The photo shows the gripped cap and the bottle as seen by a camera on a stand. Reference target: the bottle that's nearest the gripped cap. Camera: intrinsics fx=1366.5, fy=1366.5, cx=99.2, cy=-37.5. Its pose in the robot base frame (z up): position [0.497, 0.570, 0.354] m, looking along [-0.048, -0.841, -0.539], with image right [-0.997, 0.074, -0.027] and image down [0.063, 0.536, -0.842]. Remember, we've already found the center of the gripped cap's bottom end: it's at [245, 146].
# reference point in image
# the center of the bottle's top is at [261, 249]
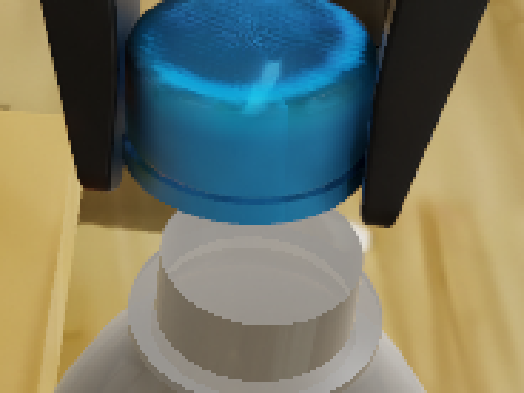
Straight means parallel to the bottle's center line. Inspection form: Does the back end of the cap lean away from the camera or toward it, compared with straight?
The back end leans 5.2° away from the camera.
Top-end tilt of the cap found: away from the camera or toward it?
The top end is tilted 5.2° away from the camera.
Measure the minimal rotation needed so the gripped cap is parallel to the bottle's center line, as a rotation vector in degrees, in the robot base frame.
[-5, 1, 0]
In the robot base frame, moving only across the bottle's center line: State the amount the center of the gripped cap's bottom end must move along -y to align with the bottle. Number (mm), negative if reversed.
-5.9
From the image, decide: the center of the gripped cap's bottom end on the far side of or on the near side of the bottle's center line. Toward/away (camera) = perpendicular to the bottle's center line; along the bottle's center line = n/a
Far side
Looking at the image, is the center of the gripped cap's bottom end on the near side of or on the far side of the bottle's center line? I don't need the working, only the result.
Far side
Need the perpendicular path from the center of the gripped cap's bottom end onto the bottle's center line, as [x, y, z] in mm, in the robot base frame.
[-1.5, 5.9, 0.0]
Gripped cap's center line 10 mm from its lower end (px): [247, 80]
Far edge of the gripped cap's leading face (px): [249, 80]
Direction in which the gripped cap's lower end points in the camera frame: [0.02, 0.89, 0.46]
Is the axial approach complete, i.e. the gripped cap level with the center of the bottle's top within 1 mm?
No
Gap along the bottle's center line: 12.5 mm
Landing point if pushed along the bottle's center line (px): [242, 218]
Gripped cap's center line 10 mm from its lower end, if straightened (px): [247, 85]
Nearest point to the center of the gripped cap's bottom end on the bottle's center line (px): [264, 176]
